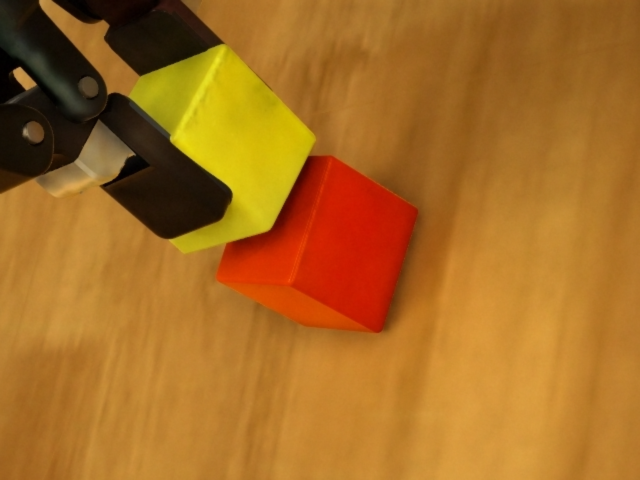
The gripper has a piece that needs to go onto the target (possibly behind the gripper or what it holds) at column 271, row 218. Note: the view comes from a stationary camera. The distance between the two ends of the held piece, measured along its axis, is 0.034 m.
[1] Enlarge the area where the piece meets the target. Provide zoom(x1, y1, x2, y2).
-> zoom(110, 100, 380, 370)
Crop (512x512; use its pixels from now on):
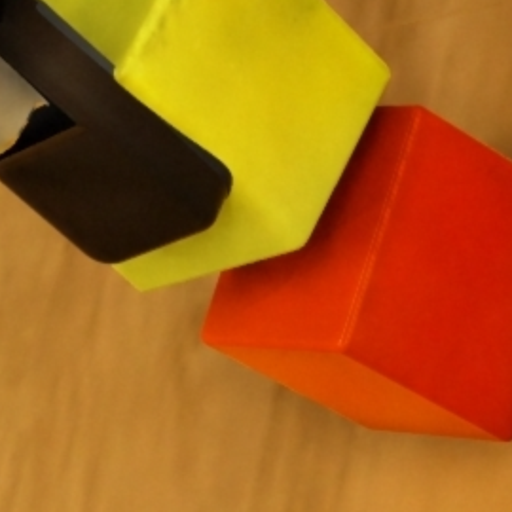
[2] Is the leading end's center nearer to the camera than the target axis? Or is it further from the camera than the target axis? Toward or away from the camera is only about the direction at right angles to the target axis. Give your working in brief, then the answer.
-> Leading end at [266, 183], target at [305, 224]
Gap along the axis ≈ 6.3 mm
Pushed straight on, it lands at [301, 203]
Its miss has a component of 13.6 px further from the camera
Scale that way ≈ 4.88 px/mm
Offset = 13.6 / 4.88 = 2.8 mm
Answer: Further
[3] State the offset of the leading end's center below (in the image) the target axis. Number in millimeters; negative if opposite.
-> -2.1
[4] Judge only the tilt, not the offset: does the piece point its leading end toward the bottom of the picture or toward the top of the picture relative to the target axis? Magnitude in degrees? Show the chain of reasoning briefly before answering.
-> Leading end at [266, 183]
30 mm back along its center line: [108, 30]
If it were straight, that would be at [88, 82]
The difference has a component of 55.7 px toward the top of the picture
At about 8.47 px/mm, that's 55.7 / 8.47 = 6.6 mm
Its rear end leans asin(6.6 / 30) = 13° that way, so its leading end points toward the bottom of the picture
Answer: Down, 13°
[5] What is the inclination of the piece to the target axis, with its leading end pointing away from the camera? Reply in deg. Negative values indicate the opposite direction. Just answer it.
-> -6
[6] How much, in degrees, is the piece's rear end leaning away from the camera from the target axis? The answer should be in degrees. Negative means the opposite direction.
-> 6
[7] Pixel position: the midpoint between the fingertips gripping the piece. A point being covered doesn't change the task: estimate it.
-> [213, 131]
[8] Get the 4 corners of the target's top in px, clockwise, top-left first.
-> [271, 104], [422, 102], [341, 353], [192, 341]
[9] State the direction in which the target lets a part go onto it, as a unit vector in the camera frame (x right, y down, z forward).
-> [0.67, 0.38, 0.64]
